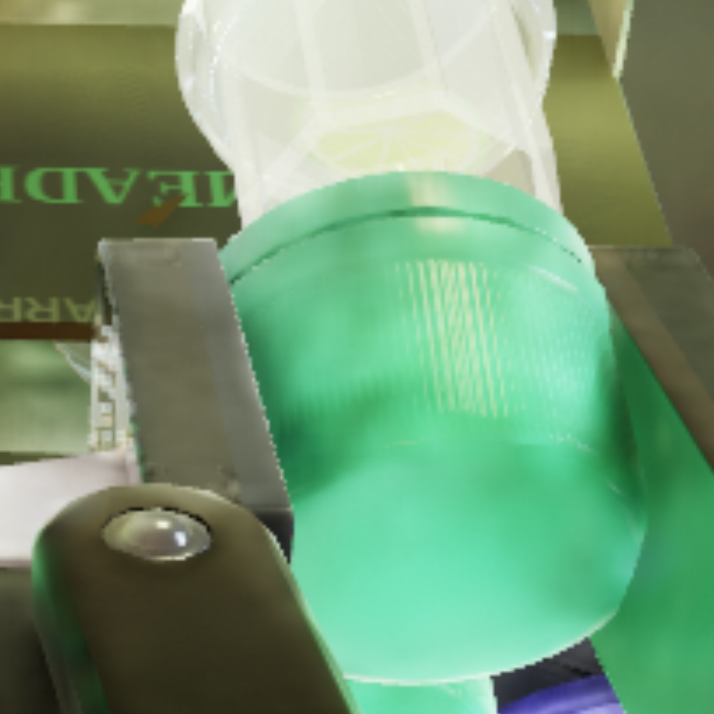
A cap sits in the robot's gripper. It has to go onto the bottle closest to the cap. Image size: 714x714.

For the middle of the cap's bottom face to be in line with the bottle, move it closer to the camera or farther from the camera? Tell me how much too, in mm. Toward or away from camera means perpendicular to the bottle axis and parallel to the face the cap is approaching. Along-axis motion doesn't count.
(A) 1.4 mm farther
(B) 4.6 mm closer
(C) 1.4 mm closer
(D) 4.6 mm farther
B
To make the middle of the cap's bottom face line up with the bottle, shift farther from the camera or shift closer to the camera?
Closer
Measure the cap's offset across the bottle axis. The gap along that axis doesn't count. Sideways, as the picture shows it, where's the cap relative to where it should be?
Too far left
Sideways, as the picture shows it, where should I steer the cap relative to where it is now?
Further right
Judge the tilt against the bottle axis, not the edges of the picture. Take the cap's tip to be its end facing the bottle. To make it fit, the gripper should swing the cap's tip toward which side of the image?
Left
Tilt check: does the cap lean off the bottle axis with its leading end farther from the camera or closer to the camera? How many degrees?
8.7° closer
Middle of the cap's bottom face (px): (392, 304)
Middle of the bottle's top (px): (402, 224)
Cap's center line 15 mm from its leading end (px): (424, 495)
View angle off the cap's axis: 50.0°
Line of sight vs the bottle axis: 39.6°
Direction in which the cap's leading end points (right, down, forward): [0.01, -0.72, 0.69]
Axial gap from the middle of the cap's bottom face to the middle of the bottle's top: 2.1 mm
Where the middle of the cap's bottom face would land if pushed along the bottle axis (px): (388, 283)
